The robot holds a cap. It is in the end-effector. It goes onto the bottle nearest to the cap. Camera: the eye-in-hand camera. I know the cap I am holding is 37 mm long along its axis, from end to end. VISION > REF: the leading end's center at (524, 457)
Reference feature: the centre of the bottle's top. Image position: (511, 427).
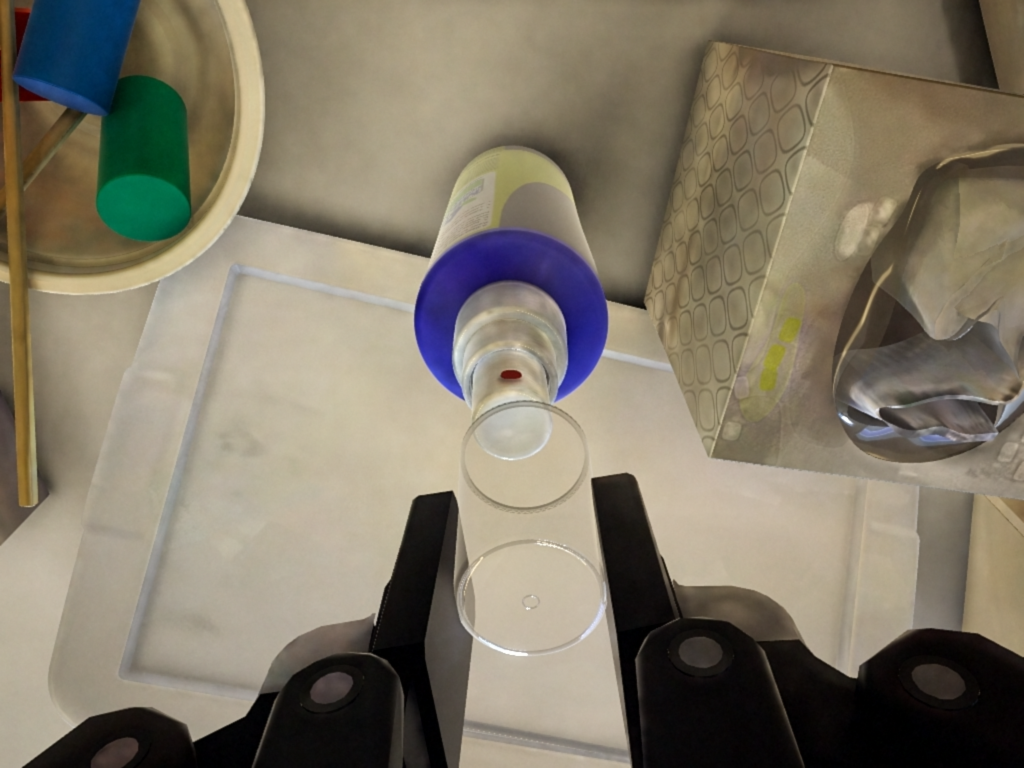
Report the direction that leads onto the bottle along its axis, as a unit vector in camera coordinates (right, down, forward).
[0.00, -0.44, 0.90]
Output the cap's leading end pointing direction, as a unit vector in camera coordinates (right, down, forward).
[-0.01, -0.44, 0.90]
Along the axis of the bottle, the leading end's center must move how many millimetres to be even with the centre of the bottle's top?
14.8 mm
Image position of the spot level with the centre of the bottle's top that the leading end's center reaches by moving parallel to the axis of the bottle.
(523, 417)
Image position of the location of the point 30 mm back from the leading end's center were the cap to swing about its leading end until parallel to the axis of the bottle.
(527, 568)
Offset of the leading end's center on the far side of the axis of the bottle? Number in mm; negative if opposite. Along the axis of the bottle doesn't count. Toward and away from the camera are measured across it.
-2.1
